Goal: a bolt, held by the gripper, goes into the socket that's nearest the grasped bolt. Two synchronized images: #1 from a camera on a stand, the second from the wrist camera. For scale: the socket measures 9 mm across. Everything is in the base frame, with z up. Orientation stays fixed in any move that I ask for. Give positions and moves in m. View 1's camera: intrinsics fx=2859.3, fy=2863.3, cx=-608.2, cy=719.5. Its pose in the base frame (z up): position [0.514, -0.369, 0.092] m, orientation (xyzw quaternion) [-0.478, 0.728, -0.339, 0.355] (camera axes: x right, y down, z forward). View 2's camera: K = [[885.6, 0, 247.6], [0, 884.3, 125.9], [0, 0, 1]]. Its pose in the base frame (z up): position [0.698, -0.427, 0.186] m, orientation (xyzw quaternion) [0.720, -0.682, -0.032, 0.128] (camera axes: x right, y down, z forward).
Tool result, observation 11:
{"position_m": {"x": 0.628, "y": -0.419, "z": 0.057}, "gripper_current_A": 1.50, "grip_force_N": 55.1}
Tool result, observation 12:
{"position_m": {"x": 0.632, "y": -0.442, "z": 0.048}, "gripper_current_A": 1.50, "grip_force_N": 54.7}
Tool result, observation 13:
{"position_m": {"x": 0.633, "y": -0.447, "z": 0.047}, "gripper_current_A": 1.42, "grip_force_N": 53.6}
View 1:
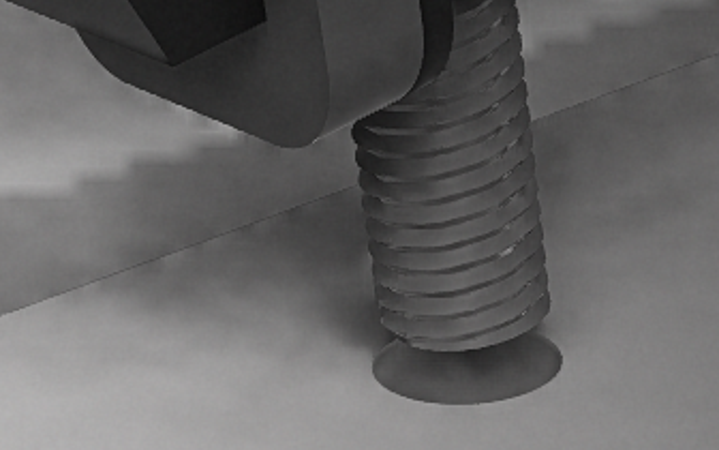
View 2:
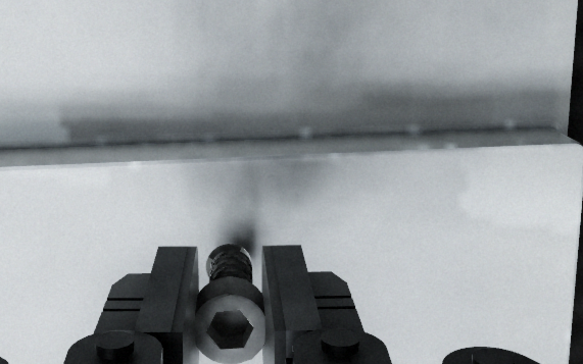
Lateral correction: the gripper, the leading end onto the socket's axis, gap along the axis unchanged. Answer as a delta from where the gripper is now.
{"x": 0.000, "y": 0.000, "z": 0.000}
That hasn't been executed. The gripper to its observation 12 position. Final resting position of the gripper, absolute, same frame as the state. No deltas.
{"x": 0.632, "y": -0.442, "z": 0.048}
